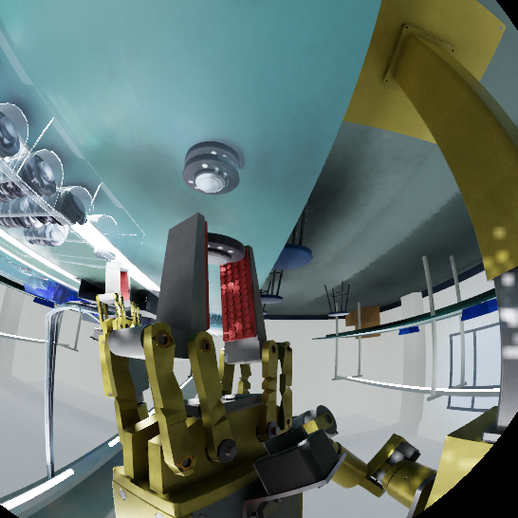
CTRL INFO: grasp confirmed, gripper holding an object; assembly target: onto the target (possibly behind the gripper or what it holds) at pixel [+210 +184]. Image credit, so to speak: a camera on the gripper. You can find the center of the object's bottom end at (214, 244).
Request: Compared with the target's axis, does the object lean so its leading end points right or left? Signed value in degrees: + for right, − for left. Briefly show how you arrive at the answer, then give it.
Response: Leading end at (214, 244)
10 mm back along its center line: (211, 261)
If it were straight, that would be at (212, 260)
The difference has a component of 1.0 px left
At about 1.76 px/mm, that's 1.0 / 1.76 = 0.6 mm
Its tail end leans asin(0.6 / 10) = 3° that way, so its leading end points right
Answer: 3
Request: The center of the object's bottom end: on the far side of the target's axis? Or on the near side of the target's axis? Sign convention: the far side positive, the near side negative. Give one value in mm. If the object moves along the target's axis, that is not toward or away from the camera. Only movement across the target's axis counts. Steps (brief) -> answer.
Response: Leading end at (214, 244), target at (210, 184)
Gap along the axis ≈ 34.6 mm
Pushed straight on, it lands at (219, 195)
Its miss has a component of 9.3 px to the far side
Scale that way ≈ 0.91 px/mm
Offset = 9.3 / 0.91 = 10.2 mm
Answer: 10.2
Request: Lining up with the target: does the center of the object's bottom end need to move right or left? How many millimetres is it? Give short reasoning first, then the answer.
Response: Leading end at (214, 244), target at (210, 184)
Gap along the axis ≈ 34.6 mm
Pushed straight on, it lands at (219, 195)
Its miss has a component of 10.6 px right
Scale that way ≈ 1.58 px/mm
Offset = 10.6 / 1.58 = 6.7 mm
Answer: left, 6.7 mm
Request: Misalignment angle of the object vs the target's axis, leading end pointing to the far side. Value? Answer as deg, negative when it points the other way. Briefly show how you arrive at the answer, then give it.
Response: Leading end at (214, 244)
10 mm back along its center line: (211, 261)
If it were straight, that would be at (212, 260)
The difference has a component of 0.3 px to the far side
At about 0.56 px/mm, that's 0.3 / 0.56 = 0.5 mm
Its tail end leans asin(0.5 / 10) = 3° that way, so its leading end points to the near side
Answer: -3
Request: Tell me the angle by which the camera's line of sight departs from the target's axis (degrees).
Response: 54°
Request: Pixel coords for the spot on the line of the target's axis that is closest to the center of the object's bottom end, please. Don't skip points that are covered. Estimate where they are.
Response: (203, 236)
